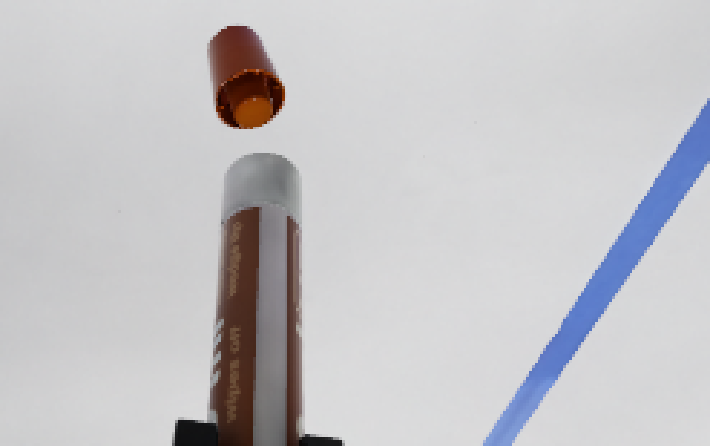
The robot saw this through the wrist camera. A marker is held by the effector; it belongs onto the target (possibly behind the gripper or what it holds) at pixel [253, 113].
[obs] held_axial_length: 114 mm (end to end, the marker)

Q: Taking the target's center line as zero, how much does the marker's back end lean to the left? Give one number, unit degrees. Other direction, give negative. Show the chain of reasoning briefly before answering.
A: Leading end at (262, 182)
50 mm back along its center line: (257, 359)
If it were straight, that would be at (315, 357)
The difference has a component of 56.1 px to the left
At about 5.33 px/mm, that's 56.1 / 5.33 = 10.5 mm
Its back end leans asin(10.5 / 50) = 12° that way, so its leading end points to the right
Answer: 12

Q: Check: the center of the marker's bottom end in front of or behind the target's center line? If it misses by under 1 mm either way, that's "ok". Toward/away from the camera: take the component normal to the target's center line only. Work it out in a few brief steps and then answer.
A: Leading end at (262, 182), target at (253, 113)
Gap along the axis ≈ 29.4 mm
Pushed straight on, it lands at (238, 103)
Its miss has a component of 14.6 px toward the viewer
Scale that way ≈ 3.28 px/mm
Offset = 14.6 / 3.28 = 4.5 mm
Answer: in front

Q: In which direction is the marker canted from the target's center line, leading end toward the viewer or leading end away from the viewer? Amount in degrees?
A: away, 4 degrees
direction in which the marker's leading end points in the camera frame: [0.06, -0.77, 0.64]
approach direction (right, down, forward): [-0.16, -0.76, 0.63]
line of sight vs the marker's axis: 41 degrees
